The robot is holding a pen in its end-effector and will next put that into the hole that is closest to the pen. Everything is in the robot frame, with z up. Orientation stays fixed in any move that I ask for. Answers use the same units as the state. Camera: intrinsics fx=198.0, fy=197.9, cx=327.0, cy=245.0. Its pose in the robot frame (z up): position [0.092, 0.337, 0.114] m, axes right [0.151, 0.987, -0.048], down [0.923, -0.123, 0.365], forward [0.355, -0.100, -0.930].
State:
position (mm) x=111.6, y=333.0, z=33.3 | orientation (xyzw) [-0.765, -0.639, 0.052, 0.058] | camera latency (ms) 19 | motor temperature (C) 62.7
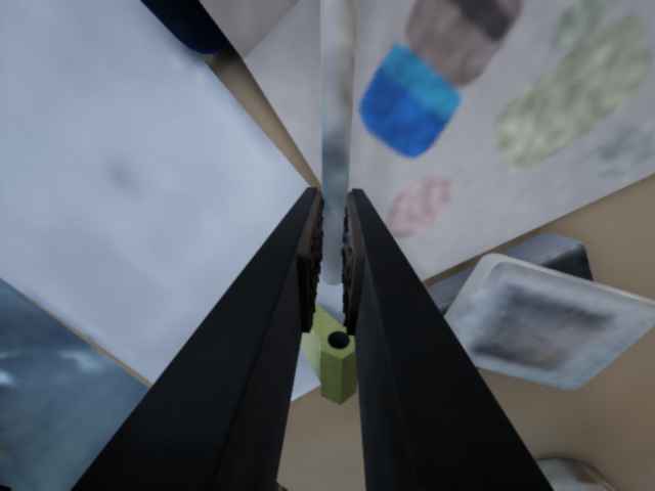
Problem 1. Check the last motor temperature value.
62.7 C
